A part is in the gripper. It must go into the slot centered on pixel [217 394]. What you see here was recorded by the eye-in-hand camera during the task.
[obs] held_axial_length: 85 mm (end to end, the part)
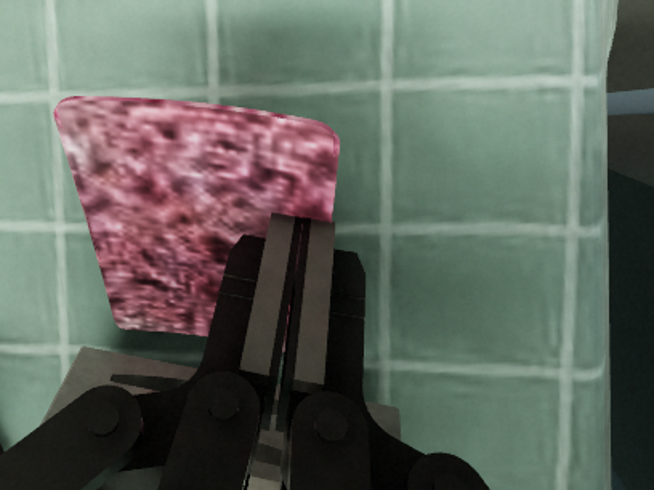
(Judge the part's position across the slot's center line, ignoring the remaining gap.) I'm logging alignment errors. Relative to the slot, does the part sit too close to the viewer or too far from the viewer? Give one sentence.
It sits too far from the viewer.
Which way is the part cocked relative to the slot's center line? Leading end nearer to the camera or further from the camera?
Further
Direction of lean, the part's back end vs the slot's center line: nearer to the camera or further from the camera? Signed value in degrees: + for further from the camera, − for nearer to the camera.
-18
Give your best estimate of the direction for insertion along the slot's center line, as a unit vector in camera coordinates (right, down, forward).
[-0.06, 0.90, 0.43]
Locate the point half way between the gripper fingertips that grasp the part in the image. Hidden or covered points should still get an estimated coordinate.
[295, 268]
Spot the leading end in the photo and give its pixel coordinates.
[214, 339]
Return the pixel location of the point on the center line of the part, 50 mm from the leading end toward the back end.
[203, 226]
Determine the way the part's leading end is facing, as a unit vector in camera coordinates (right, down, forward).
[0.04, 0.73, 0.69]
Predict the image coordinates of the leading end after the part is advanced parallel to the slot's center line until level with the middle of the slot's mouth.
[213, 356]
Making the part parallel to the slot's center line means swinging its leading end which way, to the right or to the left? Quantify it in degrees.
Left, 5 deg
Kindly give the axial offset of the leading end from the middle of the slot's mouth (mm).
6.0 mm
